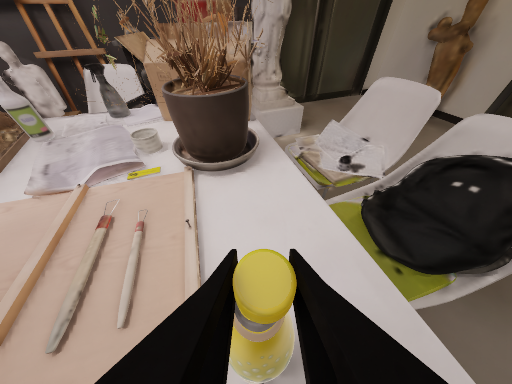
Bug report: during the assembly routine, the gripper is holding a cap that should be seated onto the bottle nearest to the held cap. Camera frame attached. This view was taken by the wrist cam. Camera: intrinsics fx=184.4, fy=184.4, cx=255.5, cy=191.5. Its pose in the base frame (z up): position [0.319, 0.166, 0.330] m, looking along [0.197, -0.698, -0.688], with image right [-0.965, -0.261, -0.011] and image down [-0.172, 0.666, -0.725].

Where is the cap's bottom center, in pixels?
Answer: [264, 288]

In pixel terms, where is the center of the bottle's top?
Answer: [257, 297]

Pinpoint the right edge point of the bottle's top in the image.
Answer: [282, 298]

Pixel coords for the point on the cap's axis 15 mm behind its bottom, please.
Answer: [264, 279]

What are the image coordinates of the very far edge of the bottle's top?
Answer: [258, 273]

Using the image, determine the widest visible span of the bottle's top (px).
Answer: 54 px

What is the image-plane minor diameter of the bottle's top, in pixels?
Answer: 48 px

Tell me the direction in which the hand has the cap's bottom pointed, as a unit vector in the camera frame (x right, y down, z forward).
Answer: [0.02, 0.67, 0.74]

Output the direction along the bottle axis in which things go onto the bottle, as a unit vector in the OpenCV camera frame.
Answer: [0.01, 0.73, 0.69]

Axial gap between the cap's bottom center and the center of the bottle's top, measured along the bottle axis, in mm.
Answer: 3.2 mm

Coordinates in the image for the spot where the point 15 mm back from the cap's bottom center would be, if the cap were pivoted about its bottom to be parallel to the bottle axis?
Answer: [264, 277]

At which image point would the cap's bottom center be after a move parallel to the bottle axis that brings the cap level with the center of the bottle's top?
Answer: [263, 290]

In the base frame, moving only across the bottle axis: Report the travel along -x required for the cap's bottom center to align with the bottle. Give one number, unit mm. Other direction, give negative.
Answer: -2.5

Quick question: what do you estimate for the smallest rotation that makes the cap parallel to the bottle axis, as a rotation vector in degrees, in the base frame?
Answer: [4, 1, 0]

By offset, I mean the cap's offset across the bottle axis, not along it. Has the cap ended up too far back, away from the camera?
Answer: Yes

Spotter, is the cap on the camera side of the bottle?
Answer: No

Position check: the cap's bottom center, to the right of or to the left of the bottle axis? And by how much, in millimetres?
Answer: Right, 3.3 mm

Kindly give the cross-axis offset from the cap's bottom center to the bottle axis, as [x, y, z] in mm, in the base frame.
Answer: [2.5, 4.1, 0.0]
